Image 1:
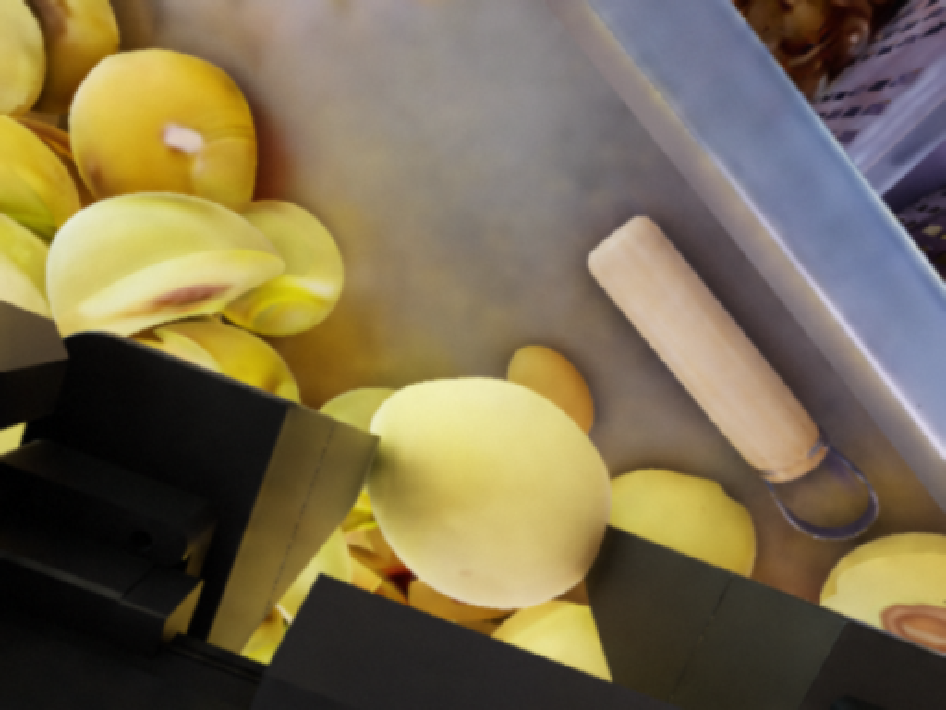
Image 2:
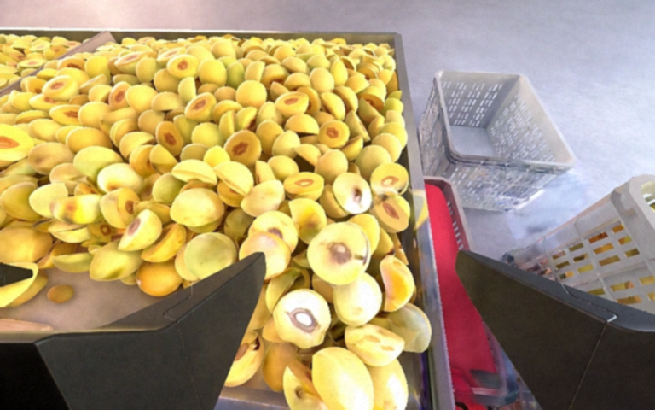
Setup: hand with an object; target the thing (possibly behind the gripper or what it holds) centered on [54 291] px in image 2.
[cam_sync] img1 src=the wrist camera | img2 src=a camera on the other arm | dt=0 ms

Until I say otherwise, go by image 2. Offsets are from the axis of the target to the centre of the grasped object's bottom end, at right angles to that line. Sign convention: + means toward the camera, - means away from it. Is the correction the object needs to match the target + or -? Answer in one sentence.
The correction is -.
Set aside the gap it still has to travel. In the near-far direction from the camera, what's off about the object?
It's too near the camera.
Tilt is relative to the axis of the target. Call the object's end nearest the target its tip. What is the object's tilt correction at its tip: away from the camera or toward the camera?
The tip needs 14° away from the camera.
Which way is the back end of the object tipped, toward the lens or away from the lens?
Away from the lens
